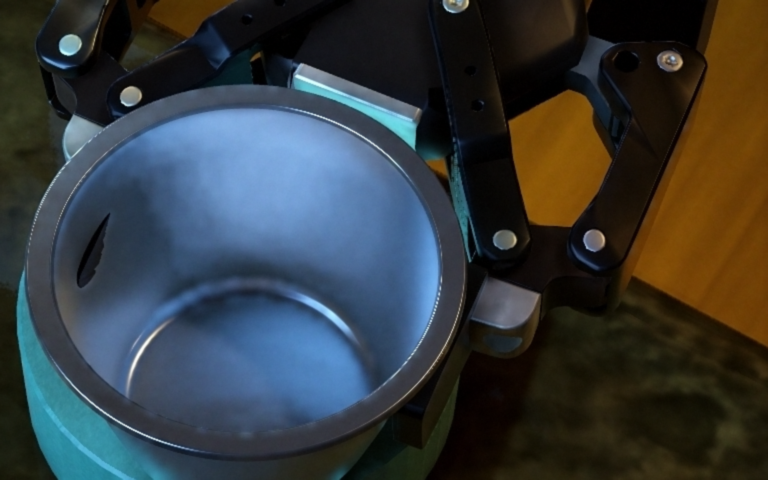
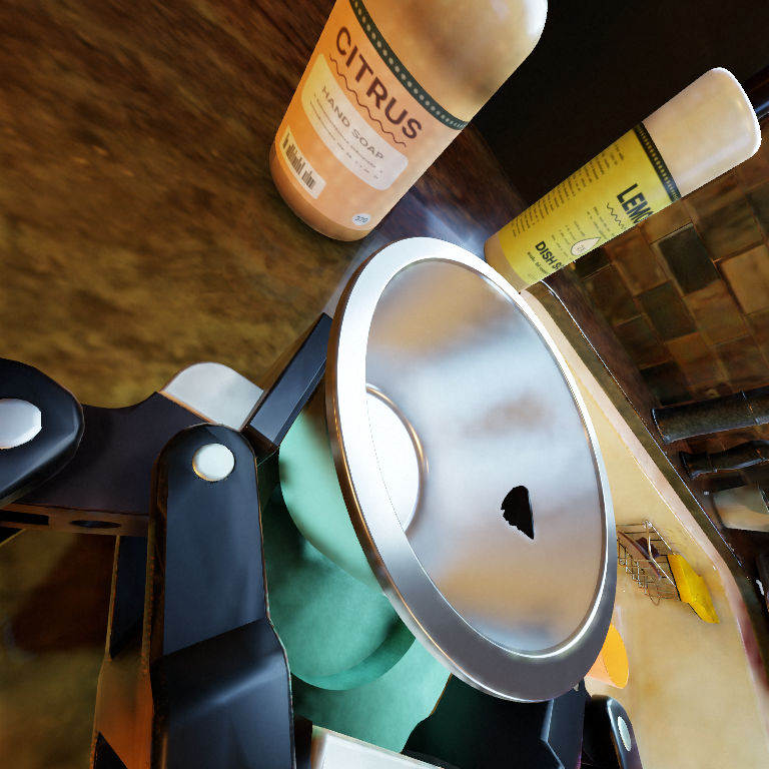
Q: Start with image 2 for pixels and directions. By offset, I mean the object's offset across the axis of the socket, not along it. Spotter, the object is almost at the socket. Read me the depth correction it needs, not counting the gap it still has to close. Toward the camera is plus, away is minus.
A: +2.7 mm
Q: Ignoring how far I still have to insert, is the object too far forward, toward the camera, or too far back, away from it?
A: It's too far back.
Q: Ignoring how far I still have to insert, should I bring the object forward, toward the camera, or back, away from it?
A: I should bring it forward.
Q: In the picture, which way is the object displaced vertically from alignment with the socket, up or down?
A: Up
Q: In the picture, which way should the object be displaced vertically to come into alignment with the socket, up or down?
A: Down
